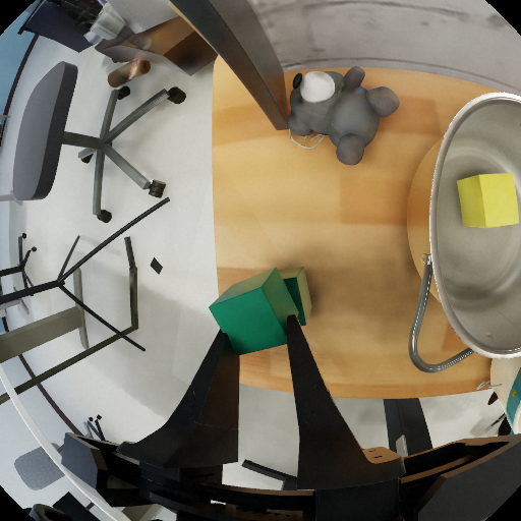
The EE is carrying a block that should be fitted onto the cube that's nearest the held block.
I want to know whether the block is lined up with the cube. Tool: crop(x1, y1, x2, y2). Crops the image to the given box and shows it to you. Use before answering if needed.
crop(180, 240, 340, 400)
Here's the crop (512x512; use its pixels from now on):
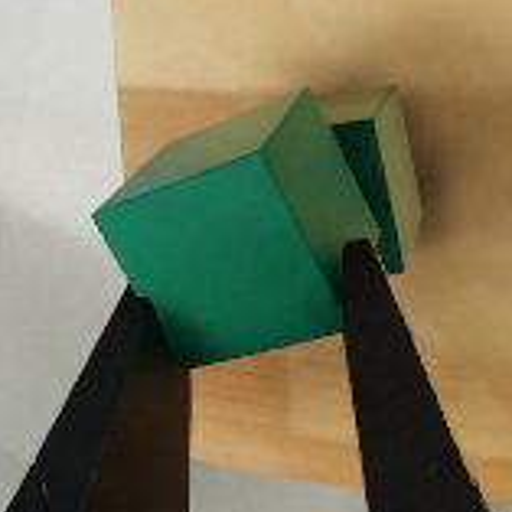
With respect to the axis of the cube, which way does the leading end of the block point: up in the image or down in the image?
Up
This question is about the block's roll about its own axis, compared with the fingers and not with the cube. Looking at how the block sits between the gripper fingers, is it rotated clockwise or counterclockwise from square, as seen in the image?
Counterclockwise
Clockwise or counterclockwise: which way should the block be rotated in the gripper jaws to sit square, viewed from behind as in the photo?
Clockwise
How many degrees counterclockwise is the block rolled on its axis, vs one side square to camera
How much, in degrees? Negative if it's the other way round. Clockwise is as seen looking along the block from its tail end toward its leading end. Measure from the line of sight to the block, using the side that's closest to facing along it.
-34
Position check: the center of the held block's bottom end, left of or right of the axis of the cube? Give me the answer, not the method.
Left
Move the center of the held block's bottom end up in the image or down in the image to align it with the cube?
Down
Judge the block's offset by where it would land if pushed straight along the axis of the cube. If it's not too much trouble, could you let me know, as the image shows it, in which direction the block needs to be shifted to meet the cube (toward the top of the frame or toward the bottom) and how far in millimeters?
Toward the bottom of the frame, 5 mm
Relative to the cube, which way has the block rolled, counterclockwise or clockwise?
Counterclockwise
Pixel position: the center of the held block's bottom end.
(271, 188)
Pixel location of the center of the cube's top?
(310, 209)
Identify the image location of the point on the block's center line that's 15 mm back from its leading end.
(246, 228)
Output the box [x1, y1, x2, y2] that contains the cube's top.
[215, 117, 405, 289]
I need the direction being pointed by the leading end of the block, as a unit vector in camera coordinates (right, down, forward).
[0.28, -0.27, 0.92]
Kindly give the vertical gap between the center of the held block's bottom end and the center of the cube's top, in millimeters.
4
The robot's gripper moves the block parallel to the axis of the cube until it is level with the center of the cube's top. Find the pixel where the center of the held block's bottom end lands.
(278, 180)
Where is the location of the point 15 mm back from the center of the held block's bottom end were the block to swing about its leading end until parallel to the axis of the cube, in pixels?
(242, 219)
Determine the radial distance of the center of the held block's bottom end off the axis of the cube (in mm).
8
